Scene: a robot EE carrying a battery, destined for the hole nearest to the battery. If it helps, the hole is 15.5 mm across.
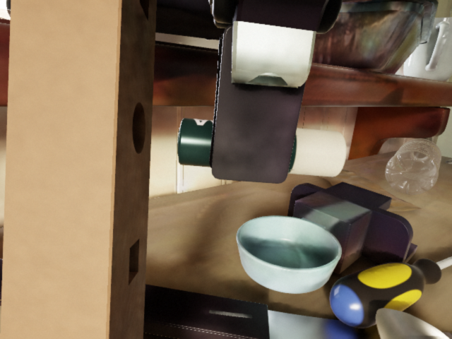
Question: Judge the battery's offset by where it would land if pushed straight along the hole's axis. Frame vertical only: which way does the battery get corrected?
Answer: Toward the top

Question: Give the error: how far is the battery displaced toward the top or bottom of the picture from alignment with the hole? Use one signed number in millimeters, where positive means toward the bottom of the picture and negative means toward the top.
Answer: +3.3 mm

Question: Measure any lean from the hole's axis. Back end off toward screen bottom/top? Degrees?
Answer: Toward screen bottom, 2°

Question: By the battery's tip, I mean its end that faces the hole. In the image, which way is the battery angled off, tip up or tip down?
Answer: Tip up

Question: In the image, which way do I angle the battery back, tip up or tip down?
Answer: Tip down
